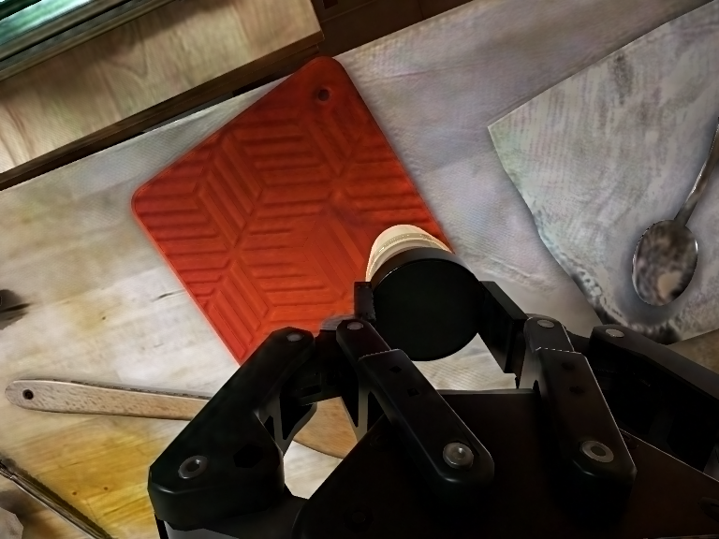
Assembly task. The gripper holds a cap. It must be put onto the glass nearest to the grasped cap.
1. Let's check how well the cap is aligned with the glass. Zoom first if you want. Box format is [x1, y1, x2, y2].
[290, 180, 490, 380]
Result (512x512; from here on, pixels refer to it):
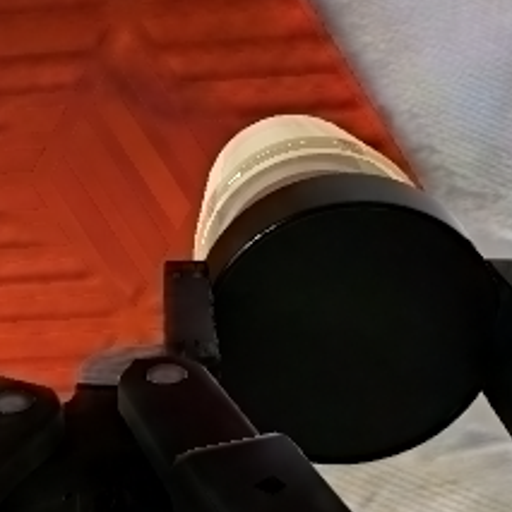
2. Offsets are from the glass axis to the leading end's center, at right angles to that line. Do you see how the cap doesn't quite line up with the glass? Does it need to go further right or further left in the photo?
It needs to go further left.
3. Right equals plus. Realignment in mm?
-1.9 mm
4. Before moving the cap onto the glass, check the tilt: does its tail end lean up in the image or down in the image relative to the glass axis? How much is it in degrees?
down, 14.6°
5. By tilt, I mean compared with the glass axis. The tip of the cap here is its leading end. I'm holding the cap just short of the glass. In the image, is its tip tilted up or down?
Up
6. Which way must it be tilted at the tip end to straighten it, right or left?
right
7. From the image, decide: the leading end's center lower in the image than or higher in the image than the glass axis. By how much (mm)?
lower, 3.2 mm
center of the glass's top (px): (322, 276)
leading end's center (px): (337, 306)
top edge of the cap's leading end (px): (348, 171)
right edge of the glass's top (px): (449, 277)
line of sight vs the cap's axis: 30.7°
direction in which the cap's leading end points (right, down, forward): [-0.03, -0.41, 0.91]
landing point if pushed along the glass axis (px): (332, 293)
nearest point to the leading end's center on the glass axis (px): (327, 287)
